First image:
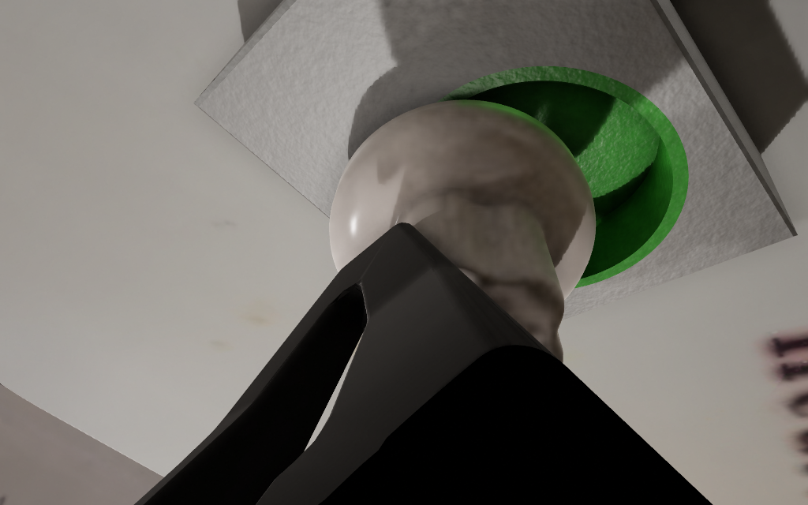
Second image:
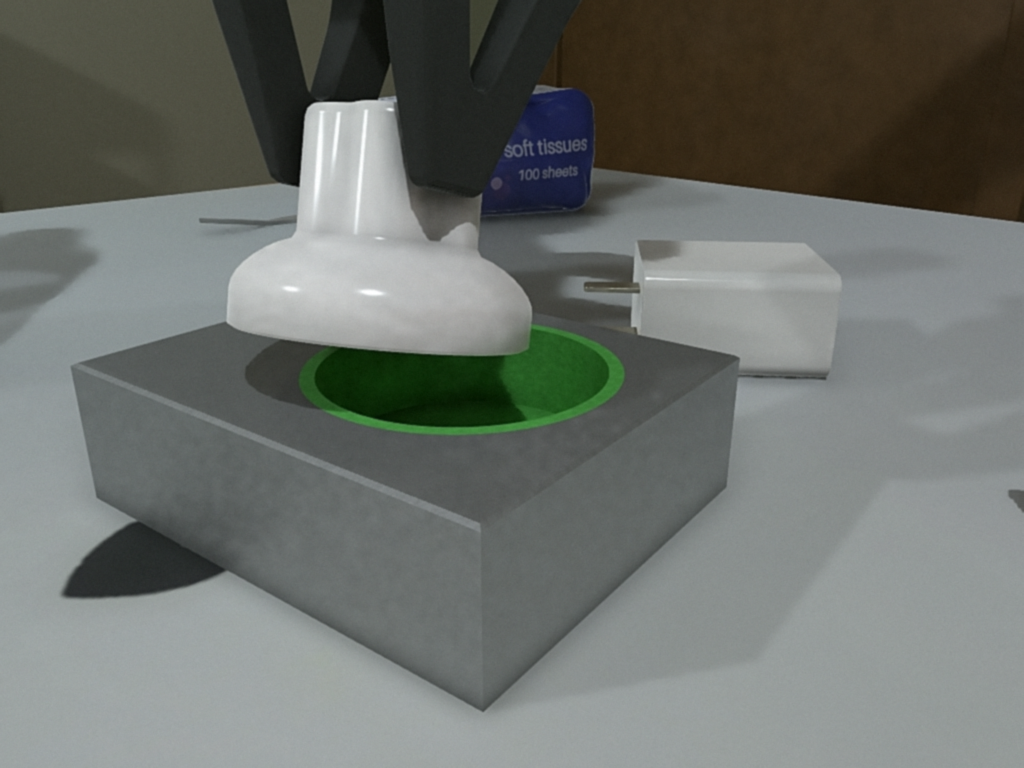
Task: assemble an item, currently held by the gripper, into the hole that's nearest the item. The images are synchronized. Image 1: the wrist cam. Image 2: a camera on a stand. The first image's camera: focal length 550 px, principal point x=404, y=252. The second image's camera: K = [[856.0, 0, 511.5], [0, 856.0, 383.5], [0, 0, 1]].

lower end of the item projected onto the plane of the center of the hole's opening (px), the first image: x=462, y=199
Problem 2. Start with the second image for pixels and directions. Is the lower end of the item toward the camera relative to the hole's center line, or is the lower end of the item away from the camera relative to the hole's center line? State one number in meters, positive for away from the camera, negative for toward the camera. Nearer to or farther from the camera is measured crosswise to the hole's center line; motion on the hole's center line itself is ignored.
-0.003
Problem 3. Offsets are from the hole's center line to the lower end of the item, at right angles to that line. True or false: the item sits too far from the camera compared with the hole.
False
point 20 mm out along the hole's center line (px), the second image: x=460, y=256
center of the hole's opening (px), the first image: x=532, y=198
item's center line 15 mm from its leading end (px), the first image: x=463, y=264
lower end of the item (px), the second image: x=381, y=336
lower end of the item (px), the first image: x=458, y=223
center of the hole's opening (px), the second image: x=463, y=367
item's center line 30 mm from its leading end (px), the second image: x=396, y=155
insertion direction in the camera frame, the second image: [0.00, 0.93, 0.37]
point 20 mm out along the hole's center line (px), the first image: x=530, y=270
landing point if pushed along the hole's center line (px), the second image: x=383, y=376
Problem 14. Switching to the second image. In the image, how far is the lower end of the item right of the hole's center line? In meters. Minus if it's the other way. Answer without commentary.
-0.014
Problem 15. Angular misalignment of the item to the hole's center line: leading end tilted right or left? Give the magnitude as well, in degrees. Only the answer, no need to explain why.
left, 7°
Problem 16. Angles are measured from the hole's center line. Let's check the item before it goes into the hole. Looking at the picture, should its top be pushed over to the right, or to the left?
Left
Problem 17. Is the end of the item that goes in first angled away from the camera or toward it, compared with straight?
toward
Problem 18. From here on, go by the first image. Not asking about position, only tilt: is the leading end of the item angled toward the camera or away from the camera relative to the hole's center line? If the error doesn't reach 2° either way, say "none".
away
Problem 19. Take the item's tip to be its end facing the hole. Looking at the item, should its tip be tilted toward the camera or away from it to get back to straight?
toward
